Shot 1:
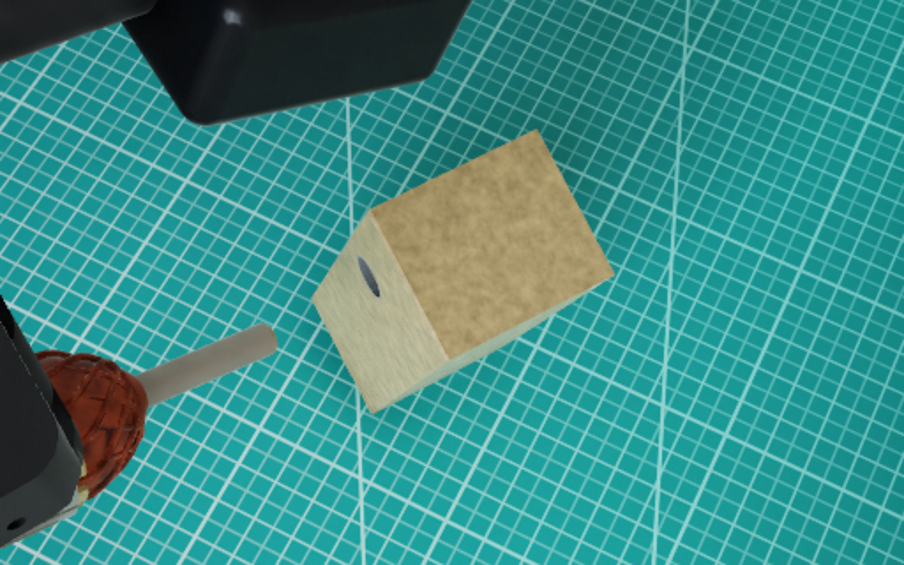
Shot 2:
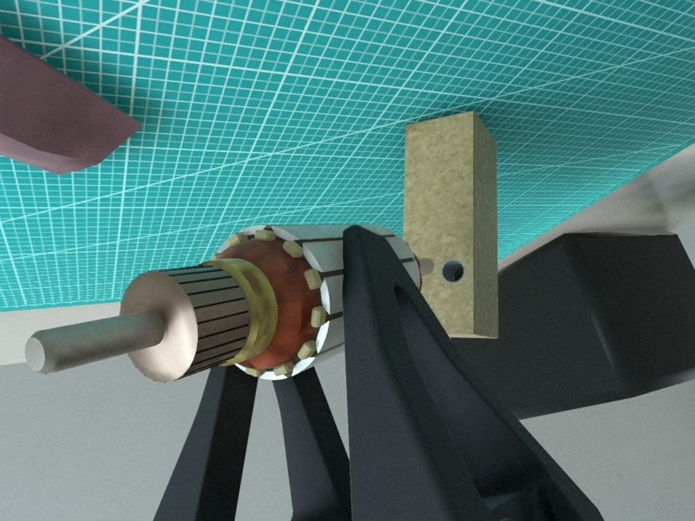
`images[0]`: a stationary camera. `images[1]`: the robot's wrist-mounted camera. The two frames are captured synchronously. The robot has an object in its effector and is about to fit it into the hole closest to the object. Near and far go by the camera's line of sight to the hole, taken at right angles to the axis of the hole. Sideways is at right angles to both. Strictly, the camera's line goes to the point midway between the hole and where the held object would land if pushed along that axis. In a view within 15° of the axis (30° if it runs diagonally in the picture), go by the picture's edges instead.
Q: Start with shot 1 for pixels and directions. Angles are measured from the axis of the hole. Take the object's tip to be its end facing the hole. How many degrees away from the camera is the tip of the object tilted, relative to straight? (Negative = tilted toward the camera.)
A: 14°
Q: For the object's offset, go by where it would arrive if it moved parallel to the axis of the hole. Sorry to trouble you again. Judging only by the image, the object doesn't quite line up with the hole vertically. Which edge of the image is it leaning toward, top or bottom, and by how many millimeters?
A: Bottom, 1.9 mm
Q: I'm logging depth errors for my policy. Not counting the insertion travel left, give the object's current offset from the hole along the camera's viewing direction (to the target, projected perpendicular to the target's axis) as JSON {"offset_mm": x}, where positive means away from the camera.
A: {"offset_mm": -1.8}
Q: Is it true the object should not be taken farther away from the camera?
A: No
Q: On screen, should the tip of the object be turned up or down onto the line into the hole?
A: up
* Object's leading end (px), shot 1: (270, 336)
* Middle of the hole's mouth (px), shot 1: (368, 277)
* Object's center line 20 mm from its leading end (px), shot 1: (180, 375)
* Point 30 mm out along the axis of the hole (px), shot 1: (234, 344)
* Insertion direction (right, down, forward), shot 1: [0.86, -0.43, 0.26]
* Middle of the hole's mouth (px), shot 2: (452, 271)
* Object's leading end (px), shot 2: (426, 266)
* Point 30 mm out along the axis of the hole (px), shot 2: (424, 258)
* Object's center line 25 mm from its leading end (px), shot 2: (400, 271)
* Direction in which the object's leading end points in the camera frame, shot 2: [0.48, -0.07, 0.88]
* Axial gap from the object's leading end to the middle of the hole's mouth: 23.2 mm
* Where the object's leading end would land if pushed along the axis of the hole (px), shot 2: (447, 275)
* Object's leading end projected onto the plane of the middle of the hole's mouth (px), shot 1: (374, 285)
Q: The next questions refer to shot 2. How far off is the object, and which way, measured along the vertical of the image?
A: 2.3 mm toward the bottom
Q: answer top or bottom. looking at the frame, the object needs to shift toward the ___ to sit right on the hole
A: top
